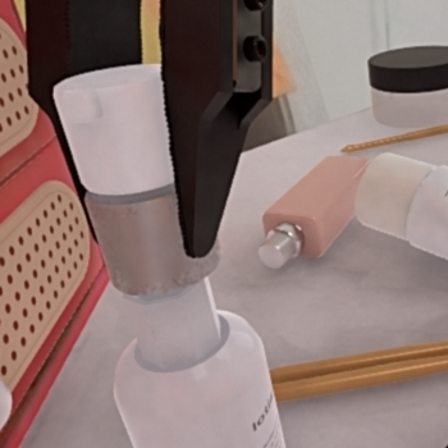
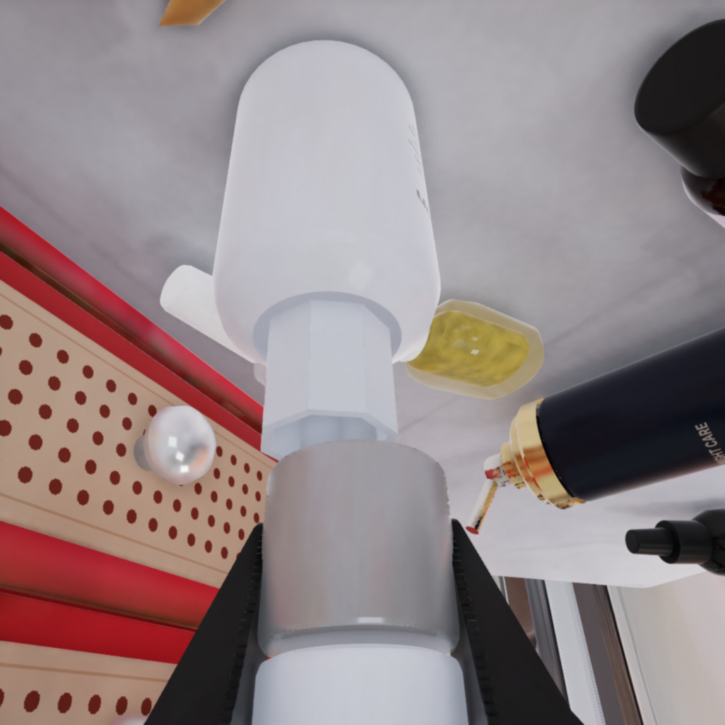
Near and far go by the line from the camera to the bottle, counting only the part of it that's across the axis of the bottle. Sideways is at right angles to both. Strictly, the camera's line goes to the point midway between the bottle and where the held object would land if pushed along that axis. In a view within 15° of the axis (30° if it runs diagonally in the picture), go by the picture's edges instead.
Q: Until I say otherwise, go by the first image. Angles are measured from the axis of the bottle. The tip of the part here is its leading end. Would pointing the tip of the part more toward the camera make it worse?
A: Yes

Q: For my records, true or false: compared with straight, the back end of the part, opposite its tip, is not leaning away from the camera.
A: False

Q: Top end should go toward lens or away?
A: toward

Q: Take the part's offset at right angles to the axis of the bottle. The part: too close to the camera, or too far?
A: Too close

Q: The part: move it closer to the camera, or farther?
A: Farther

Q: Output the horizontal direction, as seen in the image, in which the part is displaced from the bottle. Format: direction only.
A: right

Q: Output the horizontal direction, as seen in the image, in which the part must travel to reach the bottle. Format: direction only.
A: left

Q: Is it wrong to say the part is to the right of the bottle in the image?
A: No
